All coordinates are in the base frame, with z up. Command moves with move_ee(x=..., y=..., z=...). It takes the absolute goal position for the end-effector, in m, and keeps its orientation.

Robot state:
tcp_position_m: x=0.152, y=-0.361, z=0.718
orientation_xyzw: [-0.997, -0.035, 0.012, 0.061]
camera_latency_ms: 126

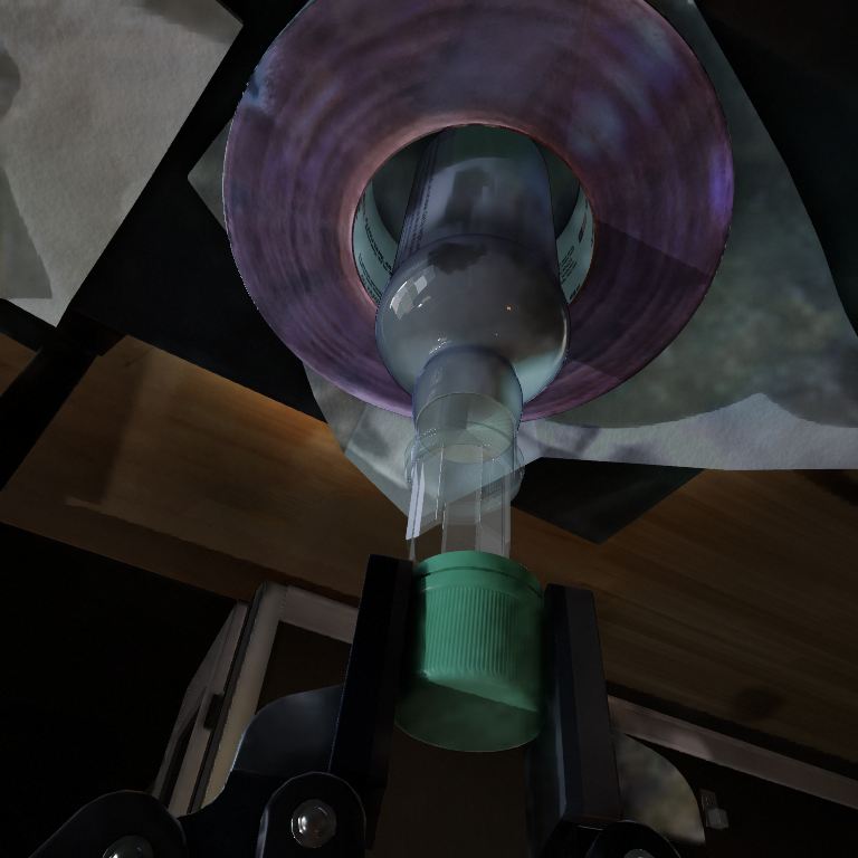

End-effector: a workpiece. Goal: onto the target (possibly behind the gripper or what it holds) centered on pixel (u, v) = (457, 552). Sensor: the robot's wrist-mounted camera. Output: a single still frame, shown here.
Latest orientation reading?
[-0.997, -0.035, 0.012, 0.061]
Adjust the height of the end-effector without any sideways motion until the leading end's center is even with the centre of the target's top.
move_ee(x=0.152, y=-0.361, z=0.709)
